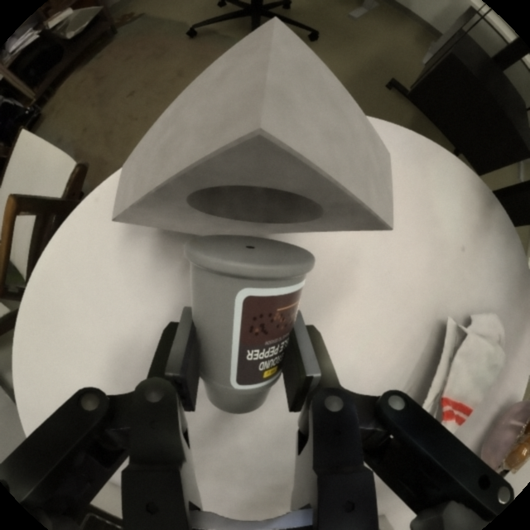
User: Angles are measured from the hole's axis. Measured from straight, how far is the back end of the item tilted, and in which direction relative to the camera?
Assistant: 18°, away from the camera
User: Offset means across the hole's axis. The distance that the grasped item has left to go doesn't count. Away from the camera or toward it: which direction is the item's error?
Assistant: Away from the camera.
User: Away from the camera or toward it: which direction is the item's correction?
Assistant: Toward the camera.
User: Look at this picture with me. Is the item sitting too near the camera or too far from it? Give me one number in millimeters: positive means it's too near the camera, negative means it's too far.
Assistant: -3.0 mm
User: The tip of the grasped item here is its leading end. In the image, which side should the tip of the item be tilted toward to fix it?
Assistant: Left
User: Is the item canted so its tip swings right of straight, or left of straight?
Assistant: Right
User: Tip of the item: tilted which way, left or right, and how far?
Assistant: 2° to the right
